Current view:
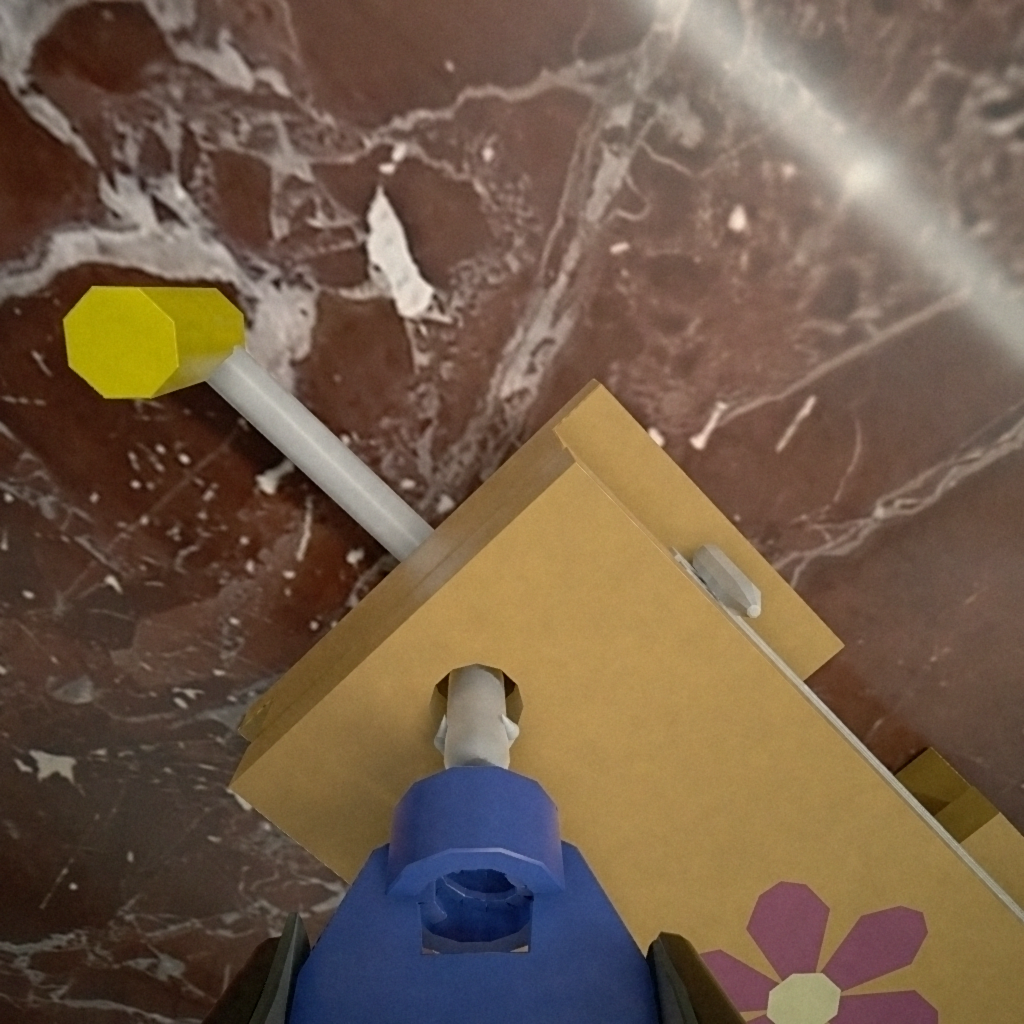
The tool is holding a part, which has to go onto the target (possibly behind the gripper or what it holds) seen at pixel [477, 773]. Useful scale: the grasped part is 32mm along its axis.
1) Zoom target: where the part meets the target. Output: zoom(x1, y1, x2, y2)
zoom(290, 584, 730, 1024)
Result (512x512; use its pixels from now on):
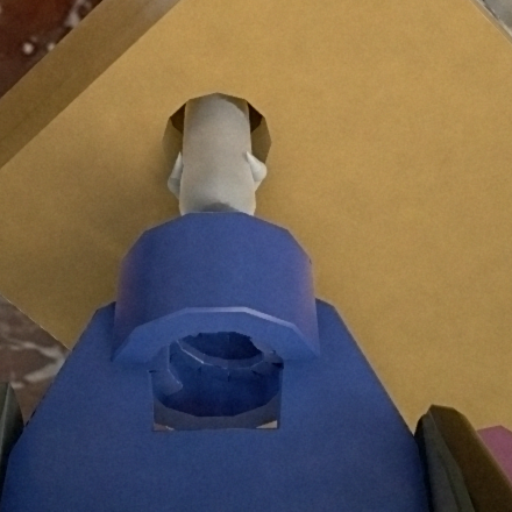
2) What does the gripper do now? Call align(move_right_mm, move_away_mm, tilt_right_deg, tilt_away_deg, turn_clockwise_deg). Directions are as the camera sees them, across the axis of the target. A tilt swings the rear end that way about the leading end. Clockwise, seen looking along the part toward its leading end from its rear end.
align(0.2, -2.6, 0, -16, 0)
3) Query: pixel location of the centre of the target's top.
(217, 220)
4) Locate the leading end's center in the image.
(216, 273)
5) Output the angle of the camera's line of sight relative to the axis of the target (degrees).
33 degrees
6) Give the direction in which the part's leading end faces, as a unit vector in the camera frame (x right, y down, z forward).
[-0.03, -0.52, 0.85]
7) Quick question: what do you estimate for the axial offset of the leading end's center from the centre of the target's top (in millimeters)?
6 mm
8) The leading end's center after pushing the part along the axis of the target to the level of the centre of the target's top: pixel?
(216, 240)
